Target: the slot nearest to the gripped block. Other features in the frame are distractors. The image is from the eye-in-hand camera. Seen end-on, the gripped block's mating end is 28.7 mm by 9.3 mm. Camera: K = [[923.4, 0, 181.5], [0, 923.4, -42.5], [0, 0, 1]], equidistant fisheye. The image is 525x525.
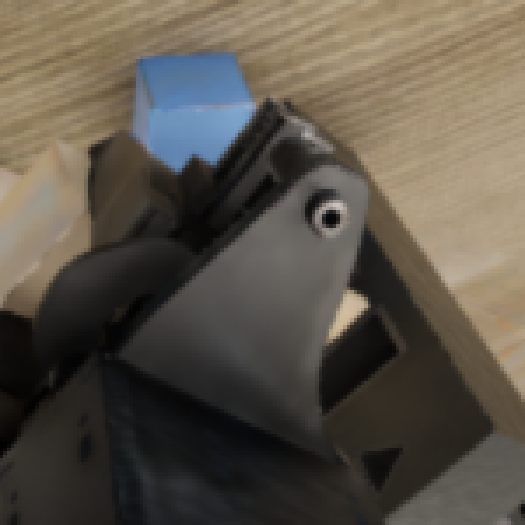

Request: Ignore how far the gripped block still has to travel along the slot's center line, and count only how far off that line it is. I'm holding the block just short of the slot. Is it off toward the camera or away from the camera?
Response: It's off away from the camera.

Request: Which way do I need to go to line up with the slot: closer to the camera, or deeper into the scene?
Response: Closer to the camera.

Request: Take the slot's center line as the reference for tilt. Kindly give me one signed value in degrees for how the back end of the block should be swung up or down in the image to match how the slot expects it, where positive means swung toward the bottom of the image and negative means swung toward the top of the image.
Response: -7°

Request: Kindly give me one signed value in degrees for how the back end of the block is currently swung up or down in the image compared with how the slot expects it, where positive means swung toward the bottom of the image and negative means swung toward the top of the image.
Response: +7°

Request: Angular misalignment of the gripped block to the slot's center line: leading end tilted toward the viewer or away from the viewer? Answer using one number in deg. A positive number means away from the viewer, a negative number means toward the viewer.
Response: 5

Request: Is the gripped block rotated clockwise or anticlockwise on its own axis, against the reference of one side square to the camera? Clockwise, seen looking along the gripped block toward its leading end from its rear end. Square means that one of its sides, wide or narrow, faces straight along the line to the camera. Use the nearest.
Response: clockwise

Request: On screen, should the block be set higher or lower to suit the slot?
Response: lower

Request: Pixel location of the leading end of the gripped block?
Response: (327, 340)

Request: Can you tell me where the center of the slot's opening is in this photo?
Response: (336, 376)

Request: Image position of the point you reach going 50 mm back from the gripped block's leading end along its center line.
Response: (181, 289)

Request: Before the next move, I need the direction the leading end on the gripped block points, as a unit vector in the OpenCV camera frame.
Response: [0.71, 0.48, 0.51]

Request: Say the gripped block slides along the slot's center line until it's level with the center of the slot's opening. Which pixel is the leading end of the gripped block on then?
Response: (339, 347)
